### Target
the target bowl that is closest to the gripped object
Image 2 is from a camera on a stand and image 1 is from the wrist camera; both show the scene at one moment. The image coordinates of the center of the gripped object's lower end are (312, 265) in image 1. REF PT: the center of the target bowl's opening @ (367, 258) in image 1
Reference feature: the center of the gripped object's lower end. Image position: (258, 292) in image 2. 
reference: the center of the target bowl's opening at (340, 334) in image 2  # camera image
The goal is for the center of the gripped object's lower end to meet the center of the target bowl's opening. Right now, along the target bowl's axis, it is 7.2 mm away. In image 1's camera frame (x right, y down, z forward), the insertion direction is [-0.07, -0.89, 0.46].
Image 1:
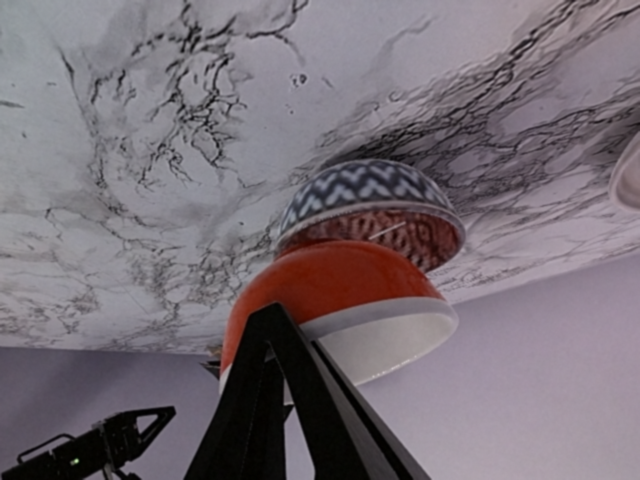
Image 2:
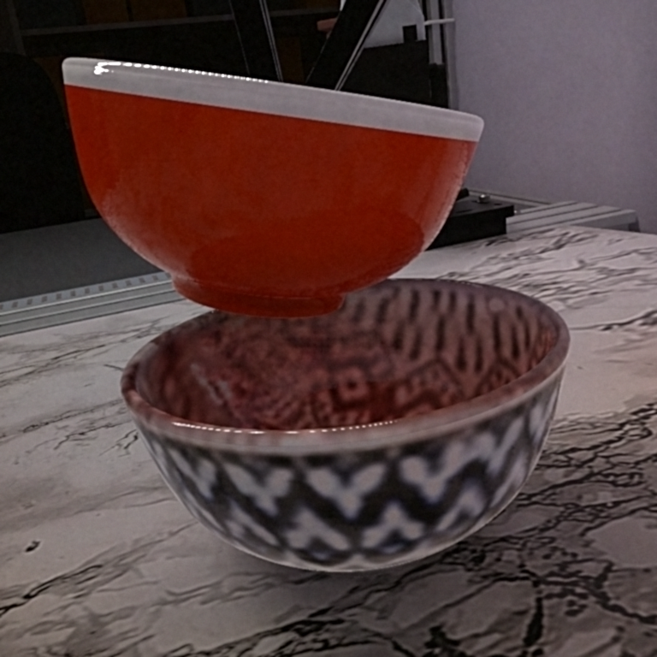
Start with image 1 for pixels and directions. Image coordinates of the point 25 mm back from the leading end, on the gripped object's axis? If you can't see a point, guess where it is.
(324, 302)

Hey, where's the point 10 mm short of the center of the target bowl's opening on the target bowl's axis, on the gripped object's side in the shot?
(369, 273)

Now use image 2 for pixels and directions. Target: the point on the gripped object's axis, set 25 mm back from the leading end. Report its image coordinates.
(267, 213)

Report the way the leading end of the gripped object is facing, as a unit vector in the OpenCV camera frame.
[-0.13, 0.95, 0.29]

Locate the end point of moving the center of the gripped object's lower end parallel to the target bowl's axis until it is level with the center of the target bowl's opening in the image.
(262, 314)

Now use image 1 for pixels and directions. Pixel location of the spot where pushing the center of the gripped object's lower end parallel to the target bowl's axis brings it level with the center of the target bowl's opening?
(311, 254)

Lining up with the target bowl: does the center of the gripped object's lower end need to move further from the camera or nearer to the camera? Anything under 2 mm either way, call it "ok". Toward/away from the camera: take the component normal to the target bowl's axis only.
Further

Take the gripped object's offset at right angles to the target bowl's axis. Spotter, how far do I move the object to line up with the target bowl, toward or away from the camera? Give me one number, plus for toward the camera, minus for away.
-16 mm

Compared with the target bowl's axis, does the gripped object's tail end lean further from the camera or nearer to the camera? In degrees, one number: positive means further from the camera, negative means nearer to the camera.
-7

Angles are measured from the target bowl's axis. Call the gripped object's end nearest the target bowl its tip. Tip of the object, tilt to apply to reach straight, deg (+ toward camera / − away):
7°

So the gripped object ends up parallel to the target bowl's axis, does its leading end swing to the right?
Yes

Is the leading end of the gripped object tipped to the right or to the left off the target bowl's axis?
Left
